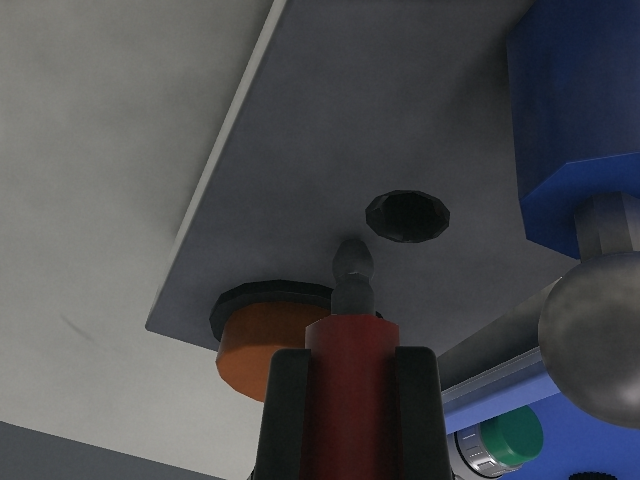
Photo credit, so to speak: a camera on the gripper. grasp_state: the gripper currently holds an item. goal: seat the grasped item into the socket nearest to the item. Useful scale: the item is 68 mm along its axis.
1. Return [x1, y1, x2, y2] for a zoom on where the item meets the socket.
[260, 140, 500, 380]
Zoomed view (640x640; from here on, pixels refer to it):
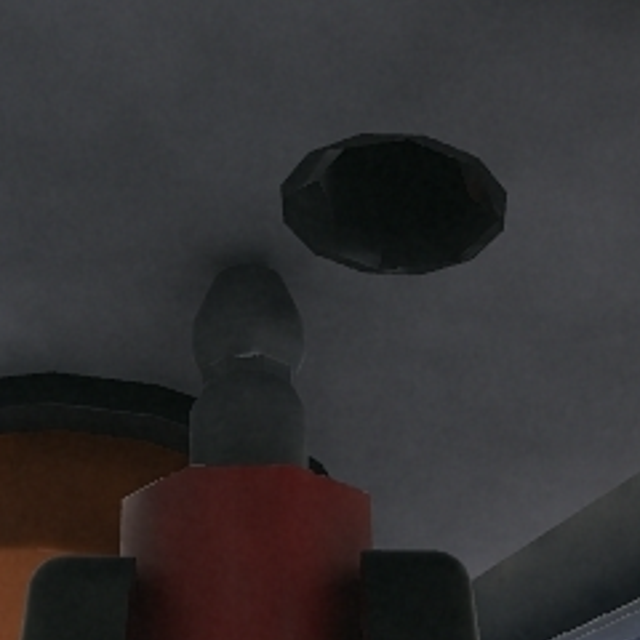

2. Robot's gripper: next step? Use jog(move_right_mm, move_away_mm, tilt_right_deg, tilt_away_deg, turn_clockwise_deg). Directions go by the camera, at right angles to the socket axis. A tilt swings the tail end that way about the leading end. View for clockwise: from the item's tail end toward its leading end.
jog(9.5, -8.3, -6, -5, 0)

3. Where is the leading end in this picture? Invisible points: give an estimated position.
[248, 279]

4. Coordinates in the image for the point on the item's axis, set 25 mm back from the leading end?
[248, 614]

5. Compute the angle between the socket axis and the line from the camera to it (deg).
51°

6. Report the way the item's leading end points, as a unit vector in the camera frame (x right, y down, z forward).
[0.03, -0.85, 0.52]

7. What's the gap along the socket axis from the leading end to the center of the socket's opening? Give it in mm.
1.1 mm

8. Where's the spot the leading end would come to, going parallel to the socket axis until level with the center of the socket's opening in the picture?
[249, 267]
